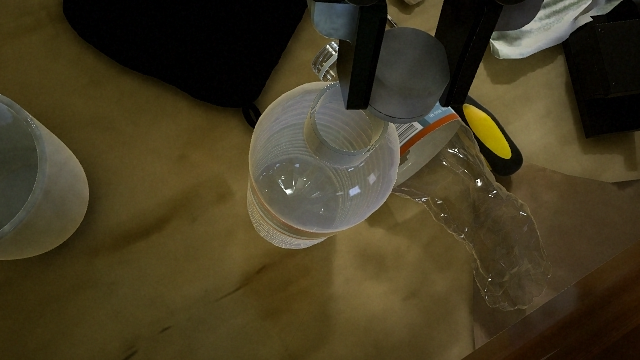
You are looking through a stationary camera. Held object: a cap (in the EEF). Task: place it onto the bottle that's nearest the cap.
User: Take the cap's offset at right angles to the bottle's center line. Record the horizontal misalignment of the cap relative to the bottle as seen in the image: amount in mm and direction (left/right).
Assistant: 14.6 mm right
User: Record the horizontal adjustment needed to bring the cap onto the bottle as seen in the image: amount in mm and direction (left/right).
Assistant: 14.6 mm left
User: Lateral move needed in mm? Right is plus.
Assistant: -14.6 mm
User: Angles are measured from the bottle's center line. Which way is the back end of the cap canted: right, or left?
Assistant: It's canted left.
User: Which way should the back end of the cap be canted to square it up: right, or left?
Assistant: It should be canted right.
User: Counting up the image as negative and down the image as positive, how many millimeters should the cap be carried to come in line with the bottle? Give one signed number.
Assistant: +9.0 mm
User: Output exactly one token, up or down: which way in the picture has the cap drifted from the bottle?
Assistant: up
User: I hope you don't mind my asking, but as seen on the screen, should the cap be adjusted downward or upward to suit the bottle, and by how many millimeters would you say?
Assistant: Downward, 9.0 mm
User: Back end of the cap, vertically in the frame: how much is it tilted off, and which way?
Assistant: 11.1°, up
